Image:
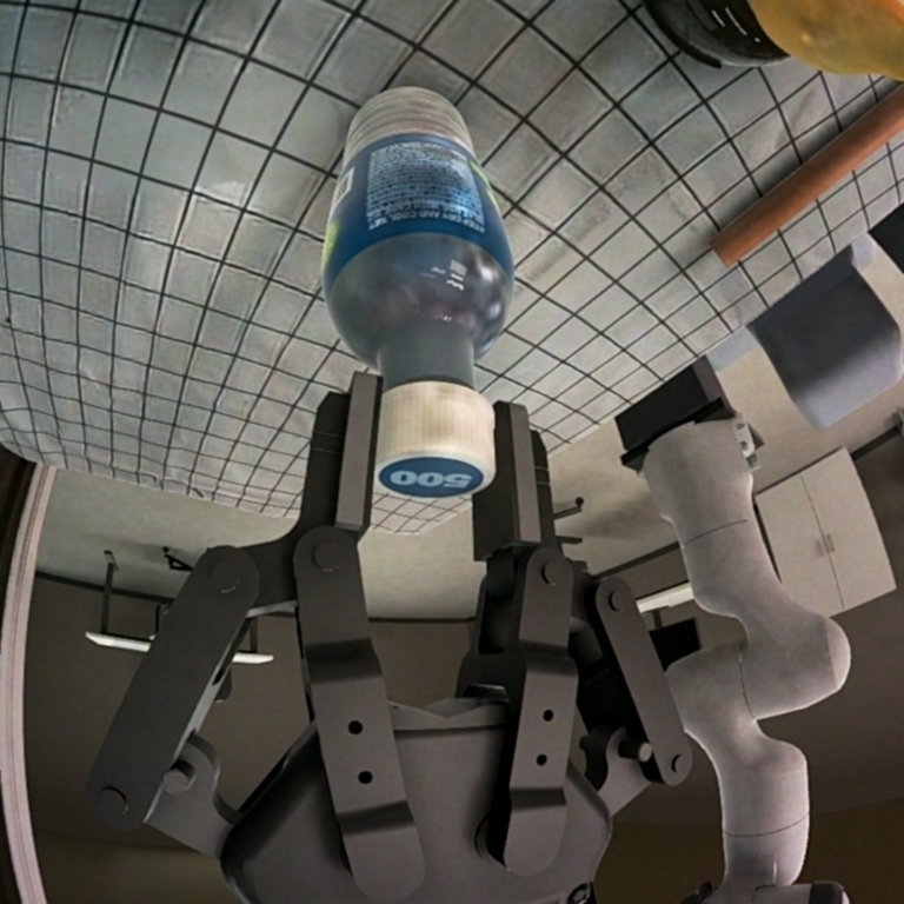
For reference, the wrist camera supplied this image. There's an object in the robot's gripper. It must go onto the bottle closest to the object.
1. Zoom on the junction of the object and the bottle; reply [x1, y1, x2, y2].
[370, 360, 540, 530]
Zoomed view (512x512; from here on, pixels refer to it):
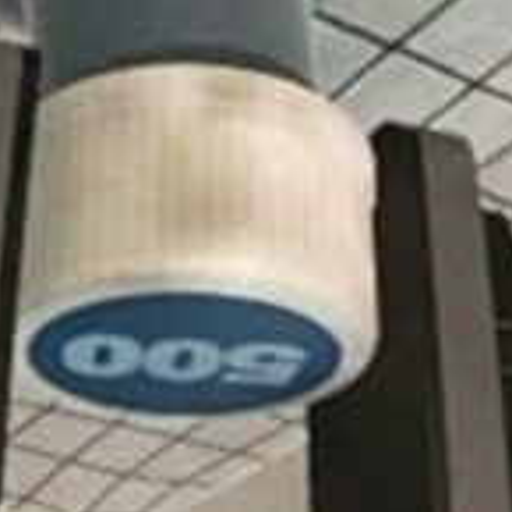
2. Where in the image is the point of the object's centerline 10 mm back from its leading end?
(185, 278)
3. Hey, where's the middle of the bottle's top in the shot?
(180, 138)
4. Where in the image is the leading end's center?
(186, 171)
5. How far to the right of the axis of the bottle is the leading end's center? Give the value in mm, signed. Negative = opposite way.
0
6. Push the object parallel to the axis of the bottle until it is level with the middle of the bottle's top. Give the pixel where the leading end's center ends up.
(183, 139)
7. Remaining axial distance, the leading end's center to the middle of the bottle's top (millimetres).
3 mm
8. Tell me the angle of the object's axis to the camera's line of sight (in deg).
59°
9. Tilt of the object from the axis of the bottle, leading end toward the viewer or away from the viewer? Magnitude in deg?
toward, 3°
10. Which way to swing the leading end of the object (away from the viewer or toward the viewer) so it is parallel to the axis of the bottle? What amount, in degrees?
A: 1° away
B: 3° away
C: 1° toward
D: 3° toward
B
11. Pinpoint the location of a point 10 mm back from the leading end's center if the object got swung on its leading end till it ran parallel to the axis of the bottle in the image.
(196, 274)
